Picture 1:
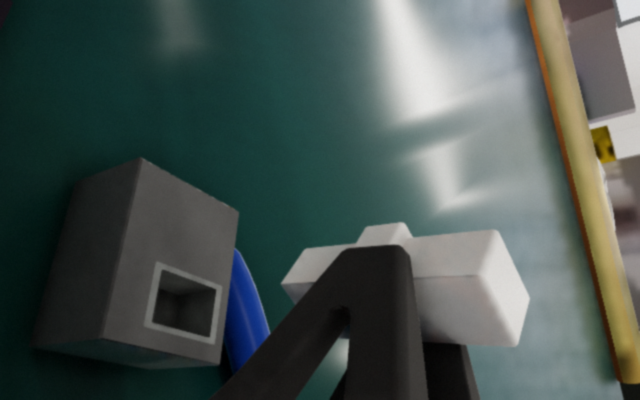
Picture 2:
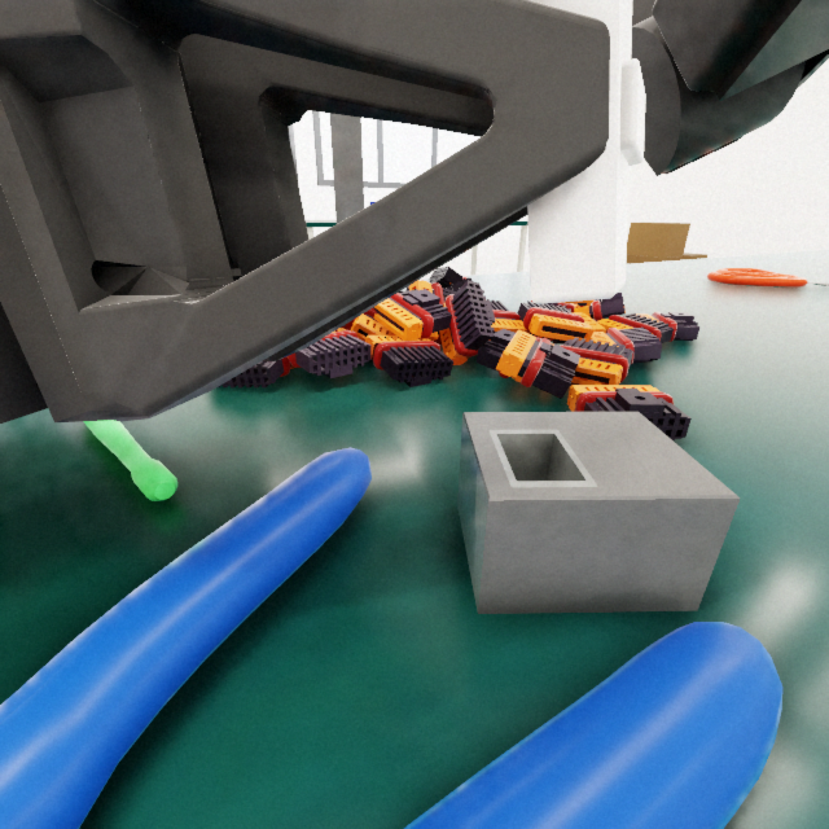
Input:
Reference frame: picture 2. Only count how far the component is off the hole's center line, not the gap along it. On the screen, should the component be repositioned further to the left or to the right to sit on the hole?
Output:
It should be repositioned further to the left.
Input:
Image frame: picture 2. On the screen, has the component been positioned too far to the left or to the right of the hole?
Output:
It has been positioned too far to the right.
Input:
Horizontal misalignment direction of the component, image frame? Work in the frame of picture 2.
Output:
right
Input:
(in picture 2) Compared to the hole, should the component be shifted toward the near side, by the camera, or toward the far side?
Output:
Toward the far side, 6 mm.
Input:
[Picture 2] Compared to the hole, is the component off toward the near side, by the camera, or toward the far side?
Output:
Toward the near side, 6 mm.
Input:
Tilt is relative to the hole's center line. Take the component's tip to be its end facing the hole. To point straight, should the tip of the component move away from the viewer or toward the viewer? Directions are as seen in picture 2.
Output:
away
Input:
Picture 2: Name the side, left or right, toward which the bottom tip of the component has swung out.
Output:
right
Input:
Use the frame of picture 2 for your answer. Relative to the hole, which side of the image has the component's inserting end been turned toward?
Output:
Right
